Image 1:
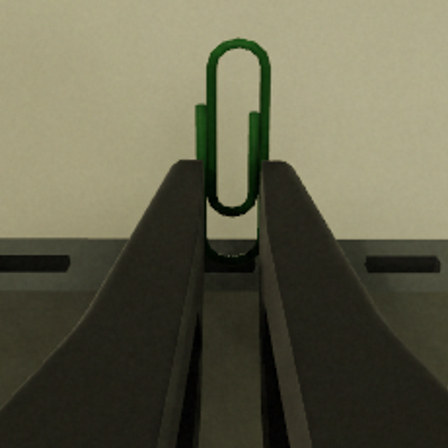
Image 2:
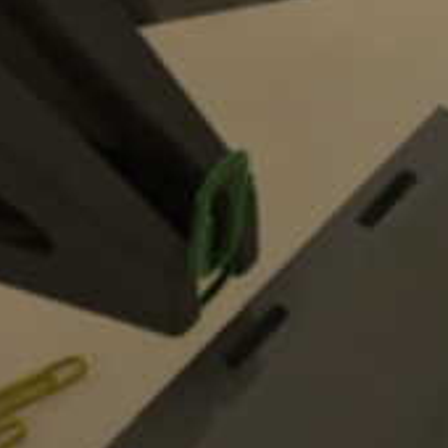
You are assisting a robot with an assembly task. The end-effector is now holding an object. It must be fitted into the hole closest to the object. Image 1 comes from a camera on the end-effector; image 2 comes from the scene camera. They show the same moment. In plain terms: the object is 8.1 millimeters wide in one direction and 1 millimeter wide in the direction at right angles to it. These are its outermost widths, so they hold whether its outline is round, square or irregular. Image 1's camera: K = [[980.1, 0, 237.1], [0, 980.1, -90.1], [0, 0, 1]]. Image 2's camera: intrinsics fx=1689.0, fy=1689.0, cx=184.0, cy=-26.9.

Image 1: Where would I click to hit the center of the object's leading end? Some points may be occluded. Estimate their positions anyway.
x=231, y=265
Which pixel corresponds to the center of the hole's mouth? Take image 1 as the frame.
x=217, y=264
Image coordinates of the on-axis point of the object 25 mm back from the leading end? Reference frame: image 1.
x=233, y=74
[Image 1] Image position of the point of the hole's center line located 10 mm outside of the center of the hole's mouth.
x=217, y=214
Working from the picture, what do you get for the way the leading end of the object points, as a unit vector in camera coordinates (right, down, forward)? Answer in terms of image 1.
[-0.01, 0.94, 0.34]
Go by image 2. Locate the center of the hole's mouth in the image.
x=255, y=336
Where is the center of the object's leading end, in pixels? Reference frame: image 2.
x=209, y=297
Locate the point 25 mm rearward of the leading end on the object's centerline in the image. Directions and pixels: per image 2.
x=227, y=180
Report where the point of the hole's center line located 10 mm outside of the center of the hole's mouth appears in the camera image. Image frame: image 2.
x=241, y=278
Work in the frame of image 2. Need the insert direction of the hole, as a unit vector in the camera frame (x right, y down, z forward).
[0.17, 0.73, 0.66]
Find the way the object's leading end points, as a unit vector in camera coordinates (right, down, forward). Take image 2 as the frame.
[-0.05, 0.58, 0.81]
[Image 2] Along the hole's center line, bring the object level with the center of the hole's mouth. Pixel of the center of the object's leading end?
x=217, y=329
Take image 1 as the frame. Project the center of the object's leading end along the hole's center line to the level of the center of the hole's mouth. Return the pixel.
x=231, y=293
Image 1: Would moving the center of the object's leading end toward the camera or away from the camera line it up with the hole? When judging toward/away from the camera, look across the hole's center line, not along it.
away
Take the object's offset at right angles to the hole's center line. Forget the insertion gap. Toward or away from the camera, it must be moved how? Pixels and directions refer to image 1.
Away from the camera
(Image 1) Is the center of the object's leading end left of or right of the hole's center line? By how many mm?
right, 2 mm
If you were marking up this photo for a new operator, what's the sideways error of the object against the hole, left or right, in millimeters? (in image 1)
Right, 2 mm
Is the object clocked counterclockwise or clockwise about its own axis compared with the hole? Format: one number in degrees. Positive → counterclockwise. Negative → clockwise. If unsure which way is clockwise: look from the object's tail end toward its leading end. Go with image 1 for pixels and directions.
1
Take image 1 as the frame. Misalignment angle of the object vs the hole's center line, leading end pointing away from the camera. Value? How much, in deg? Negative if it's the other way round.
-18
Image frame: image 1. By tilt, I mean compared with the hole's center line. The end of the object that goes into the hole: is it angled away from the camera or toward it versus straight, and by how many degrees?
Toward the camera, 18°
